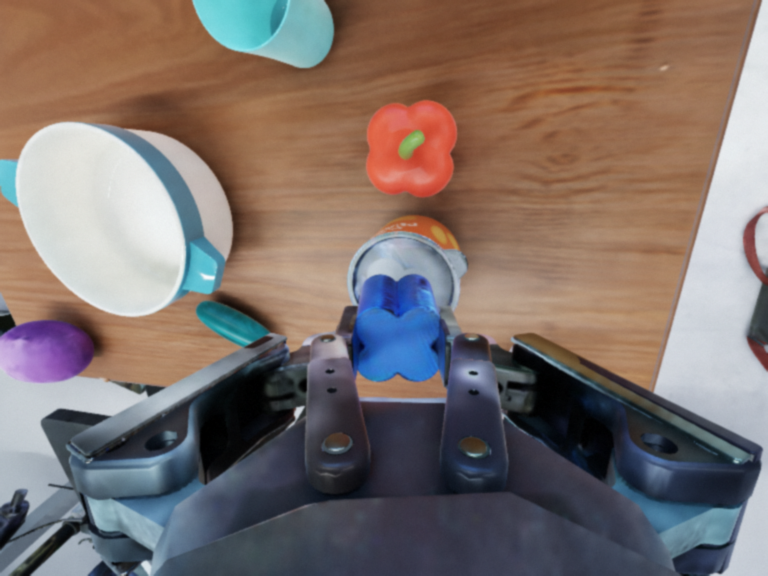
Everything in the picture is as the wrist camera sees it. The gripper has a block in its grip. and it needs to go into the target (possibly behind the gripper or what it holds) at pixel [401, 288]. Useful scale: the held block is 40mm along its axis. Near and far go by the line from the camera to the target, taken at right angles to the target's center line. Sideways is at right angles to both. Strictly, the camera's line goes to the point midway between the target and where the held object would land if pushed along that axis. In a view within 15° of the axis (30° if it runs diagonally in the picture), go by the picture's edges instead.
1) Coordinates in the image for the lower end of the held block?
(396, 306)

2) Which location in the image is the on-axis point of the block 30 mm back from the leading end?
(397, 334)

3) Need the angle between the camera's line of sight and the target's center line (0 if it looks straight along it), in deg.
24°

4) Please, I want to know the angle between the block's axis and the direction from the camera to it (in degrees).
25°

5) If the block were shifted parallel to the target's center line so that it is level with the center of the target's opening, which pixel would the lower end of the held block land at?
(401, 295)

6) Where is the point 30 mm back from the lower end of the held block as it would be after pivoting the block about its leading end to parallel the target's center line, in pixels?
(384, 333)

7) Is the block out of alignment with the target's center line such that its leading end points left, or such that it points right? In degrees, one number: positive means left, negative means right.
+11

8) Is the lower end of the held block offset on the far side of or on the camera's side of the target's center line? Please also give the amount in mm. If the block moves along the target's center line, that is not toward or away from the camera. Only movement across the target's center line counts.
Far side, 4.3 mm

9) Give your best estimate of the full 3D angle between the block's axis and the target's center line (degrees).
12°
